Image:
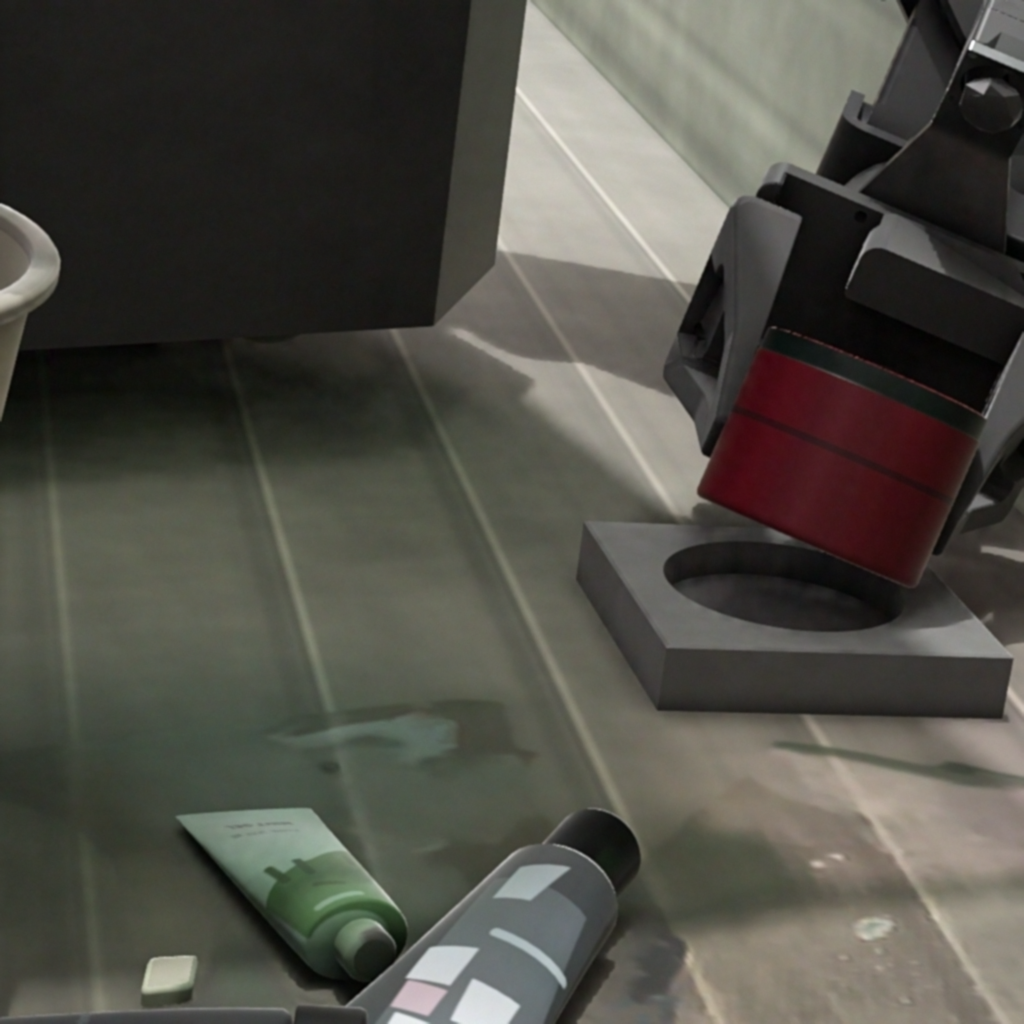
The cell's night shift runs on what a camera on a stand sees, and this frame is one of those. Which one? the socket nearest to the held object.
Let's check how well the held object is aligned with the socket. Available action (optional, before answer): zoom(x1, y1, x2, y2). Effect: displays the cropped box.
zoom(484, 250, 1024, 790)
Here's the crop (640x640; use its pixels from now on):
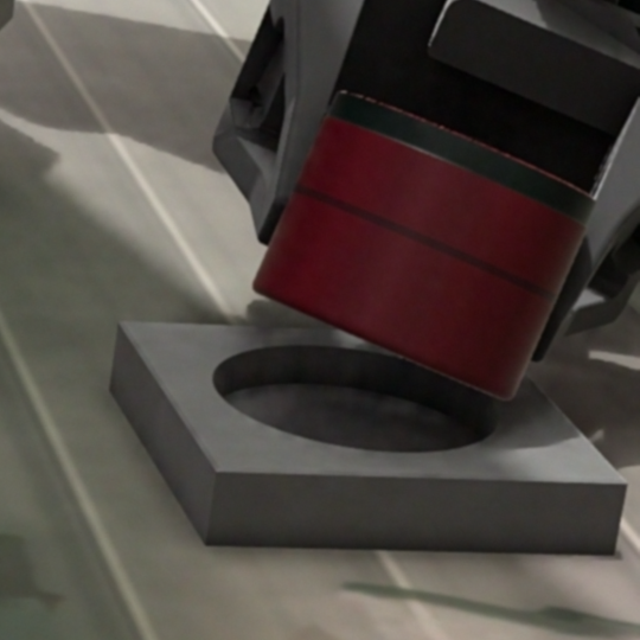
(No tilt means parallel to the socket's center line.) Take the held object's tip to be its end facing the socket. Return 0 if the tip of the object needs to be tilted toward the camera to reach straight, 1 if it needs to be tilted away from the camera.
1
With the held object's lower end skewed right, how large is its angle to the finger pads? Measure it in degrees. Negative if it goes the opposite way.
0
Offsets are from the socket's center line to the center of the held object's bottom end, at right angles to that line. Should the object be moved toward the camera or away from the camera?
away from the camera
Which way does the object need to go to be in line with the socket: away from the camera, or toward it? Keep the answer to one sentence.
It needs to go away from the camera.
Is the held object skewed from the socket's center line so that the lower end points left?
Yes
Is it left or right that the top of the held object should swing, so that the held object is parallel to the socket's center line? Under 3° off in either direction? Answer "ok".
Left
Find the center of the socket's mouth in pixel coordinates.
[355, 396]
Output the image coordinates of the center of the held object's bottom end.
[379, 346]
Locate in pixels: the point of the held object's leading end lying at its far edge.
[369, 341]
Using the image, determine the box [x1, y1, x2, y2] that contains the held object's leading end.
[249, 290, 509, 402]
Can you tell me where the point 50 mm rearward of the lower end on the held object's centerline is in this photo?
[465, 148]
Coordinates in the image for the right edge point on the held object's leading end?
[510, 403]
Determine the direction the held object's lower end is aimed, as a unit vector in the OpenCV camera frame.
[-0.40, 0.92, 0.04]
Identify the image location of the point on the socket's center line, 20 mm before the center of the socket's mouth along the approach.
[368, 317]
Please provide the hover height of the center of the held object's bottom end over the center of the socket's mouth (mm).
13.8 mm
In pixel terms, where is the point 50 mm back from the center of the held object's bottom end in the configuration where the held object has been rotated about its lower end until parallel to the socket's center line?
[412, 141]
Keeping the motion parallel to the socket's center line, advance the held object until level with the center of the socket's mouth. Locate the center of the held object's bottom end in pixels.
[370, 401]
